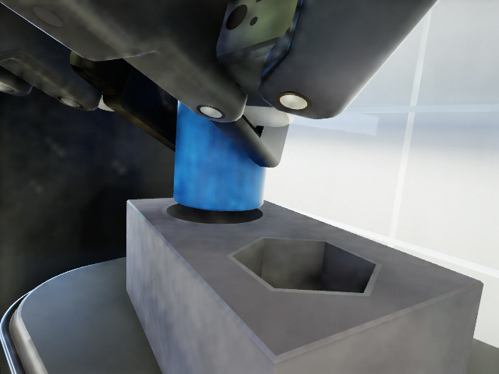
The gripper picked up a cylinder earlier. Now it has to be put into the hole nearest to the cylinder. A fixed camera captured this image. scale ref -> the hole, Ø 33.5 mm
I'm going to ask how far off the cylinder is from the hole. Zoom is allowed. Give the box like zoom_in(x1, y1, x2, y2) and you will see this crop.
zoom_in(90, 80, 300, 290)
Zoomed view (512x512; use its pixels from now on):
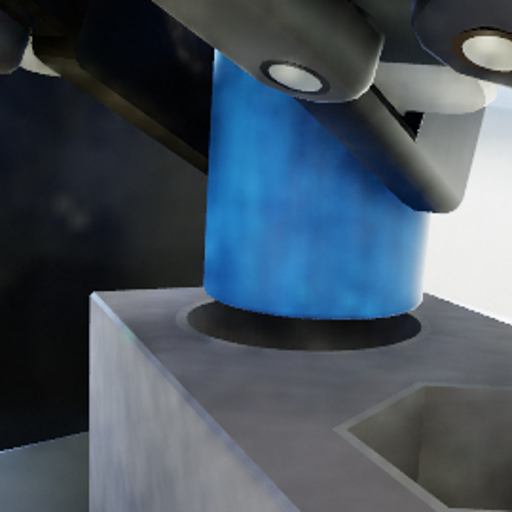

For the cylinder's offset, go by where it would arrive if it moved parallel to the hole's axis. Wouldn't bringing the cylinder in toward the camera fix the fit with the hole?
Yes

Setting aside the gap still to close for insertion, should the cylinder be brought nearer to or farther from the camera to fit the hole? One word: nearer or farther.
nearer

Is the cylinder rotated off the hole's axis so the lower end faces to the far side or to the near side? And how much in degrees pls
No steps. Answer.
0°

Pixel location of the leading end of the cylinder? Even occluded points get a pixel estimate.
(314, 295)

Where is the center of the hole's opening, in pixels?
(306, 318)

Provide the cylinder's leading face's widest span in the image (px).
218 px

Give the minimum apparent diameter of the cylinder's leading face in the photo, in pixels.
45 px

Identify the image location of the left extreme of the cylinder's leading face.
(204, 288)

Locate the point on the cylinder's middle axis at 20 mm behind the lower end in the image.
(323, 156)

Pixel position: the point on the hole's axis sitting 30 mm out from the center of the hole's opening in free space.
(316, 106)

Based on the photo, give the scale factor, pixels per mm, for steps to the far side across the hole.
1.7

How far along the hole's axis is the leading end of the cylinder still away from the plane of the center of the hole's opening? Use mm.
3.2 mm

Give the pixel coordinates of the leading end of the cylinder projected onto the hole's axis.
(307, 297)

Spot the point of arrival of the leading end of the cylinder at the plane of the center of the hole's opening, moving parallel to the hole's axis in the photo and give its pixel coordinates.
(313, 316)
